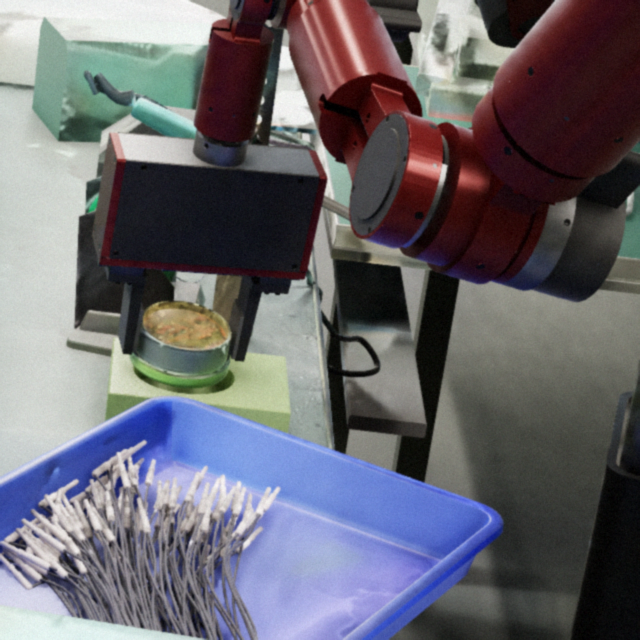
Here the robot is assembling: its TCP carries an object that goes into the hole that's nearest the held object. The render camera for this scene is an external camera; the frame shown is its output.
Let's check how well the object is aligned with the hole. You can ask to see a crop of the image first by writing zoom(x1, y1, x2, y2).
zoom(80, 280, 280, 480)
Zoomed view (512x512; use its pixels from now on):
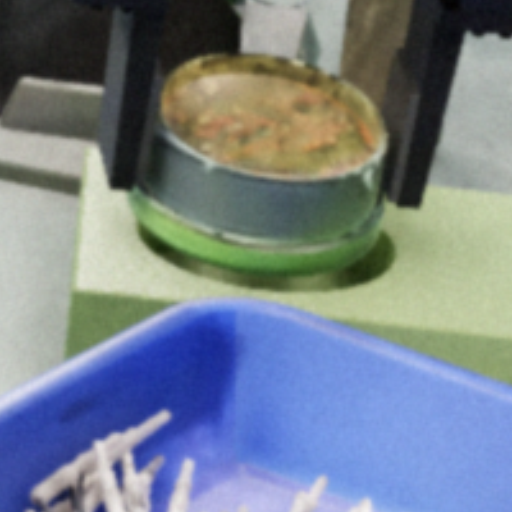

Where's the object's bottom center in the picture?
x=252, y=207

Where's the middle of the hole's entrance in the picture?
x=266, y=238

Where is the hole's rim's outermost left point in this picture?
x=135, y=221

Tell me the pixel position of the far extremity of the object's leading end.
x=262, y=139

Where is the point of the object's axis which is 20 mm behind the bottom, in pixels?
x=264, y=148

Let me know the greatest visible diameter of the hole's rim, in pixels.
262

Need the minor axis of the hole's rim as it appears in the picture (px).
101

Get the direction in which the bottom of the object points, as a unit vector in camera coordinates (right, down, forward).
[-0.20, 0.83, 0.51]

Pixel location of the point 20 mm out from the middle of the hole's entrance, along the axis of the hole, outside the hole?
x=274, y=174

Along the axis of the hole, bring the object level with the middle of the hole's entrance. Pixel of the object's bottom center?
x=249, y=230

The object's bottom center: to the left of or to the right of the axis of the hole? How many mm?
5.1 mm left

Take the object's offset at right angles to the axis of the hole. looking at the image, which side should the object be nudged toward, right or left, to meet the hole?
right

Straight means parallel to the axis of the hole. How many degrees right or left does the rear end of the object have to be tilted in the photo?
4° left.

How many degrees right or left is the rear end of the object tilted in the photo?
4° right.

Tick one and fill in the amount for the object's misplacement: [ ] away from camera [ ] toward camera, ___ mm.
Away from camera, 4.7 mm

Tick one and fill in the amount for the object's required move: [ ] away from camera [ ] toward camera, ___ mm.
Toward camera, 4.7 mm

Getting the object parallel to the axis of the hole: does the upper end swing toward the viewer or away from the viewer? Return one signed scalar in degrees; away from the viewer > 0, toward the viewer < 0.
10

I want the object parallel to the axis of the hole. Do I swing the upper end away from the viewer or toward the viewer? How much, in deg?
10° away

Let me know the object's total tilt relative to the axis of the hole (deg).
11

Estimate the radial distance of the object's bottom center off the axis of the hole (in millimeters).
6.9
